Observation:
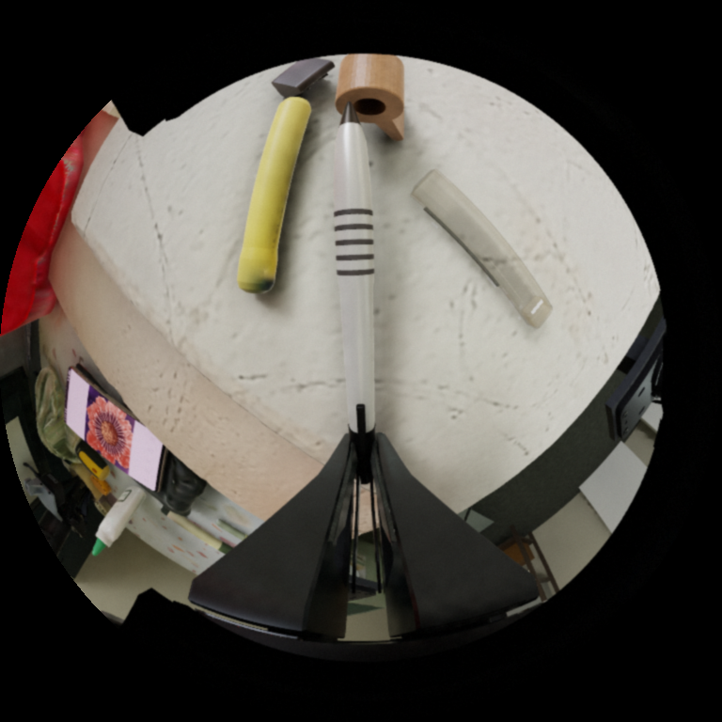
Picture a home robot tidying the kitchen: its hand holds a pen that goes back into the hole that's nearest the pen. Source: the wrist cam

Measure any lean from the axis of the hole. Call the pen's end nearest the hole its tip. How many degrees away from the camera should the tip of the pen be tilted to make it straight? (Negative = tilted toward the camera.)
5°
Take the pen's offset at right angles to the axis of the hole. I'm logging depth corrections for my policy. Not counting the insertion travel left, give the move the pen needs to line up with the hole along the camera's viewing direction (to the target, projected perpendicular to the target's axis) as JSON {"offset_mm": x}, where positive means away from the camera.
{"offset_mm": 4.6}
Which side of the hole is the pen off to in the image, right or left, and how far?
Left, 6.0 mm
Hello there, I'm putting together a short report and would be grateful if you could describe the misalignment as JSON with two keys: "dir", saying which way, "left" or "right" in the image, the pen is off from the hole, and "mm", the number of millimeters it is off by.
{"dir": "left", "mm": 6.0}
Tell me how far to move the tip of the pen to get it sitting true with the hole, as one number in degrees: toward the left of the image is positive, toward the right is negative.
-5°
